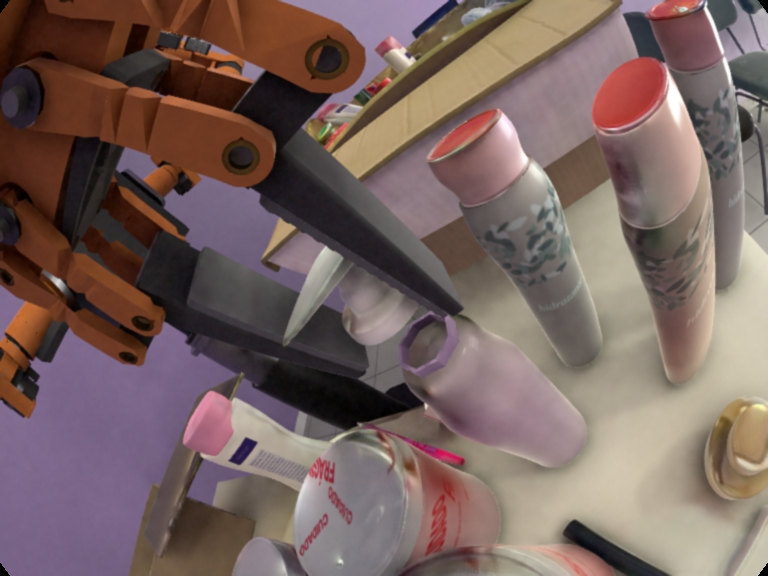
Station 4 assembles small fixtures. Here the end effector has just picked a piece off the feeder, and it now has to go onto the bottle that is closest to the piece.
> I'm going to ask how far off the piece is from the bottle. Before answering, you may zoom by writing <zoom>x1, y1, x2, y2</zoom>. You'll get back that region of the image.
<zoom>280, 200, 510, 430</zoom>
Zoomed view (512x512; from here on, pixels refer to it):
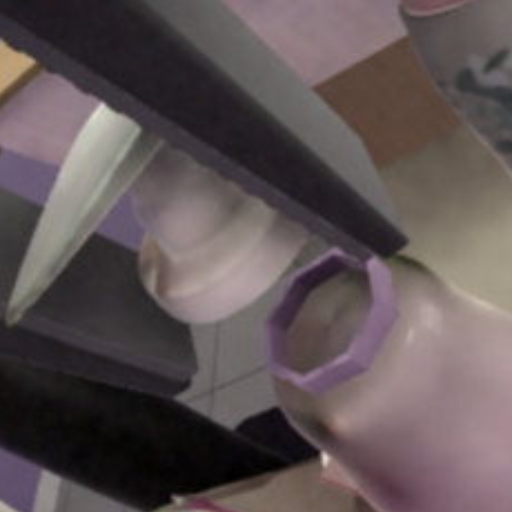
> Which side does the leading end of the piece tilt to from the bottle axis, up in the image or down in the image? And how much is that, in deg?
3° down
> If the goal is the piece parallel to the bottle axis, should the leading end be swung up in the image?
yes
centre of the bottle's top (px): (318, 312)
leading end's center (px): (239, 239)
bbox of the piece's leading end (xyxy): [166, 159, 321, 327]
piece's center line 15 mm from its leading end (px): (171, 181)
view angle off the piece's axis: 58°
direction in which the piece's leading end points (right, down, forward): [0.65, 0.59, 0.48]
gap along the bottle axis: 21 mm
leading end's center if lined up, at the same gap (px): (231, 248)
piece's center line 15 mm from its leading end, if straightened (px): (167, 184)
